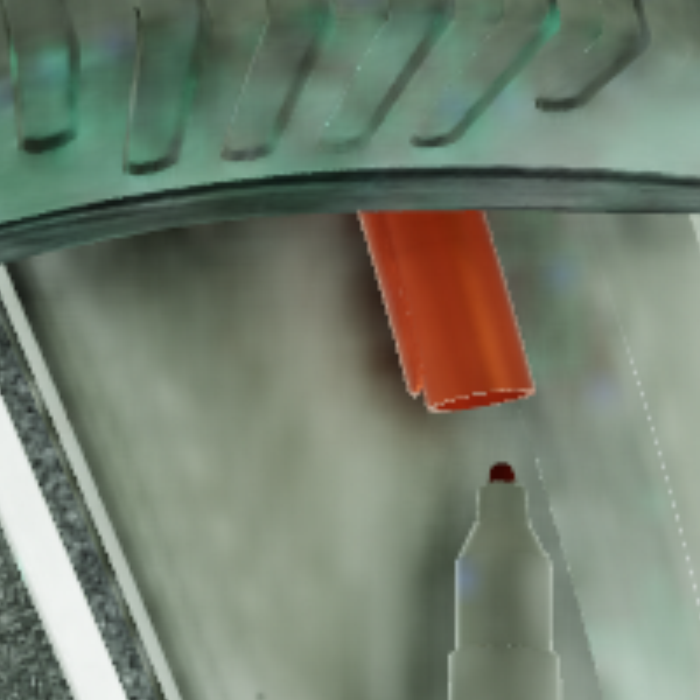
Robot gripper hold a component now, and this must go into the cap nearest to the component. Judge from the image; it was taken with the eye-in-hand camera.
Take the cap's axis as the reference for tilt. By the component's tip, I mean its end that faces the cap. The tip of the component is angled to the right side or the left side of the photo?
It is angled to the right side.
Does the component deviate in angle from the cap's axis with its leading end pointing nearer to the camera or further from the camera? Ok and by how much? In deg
16° further
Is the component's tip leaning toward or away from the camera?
It's leaning away from the camera.
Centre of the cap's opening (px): (481, 400)
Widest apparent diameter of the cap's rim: 96 px
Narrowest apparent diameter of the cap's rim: 12 px
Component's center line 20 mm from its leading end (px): (503, 589)
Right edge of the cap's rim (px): (529, 392)
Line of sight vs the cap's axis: 82°
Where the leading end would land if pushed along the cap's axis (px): (485, 399)
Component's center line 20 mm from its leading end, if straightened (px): (529, 590)
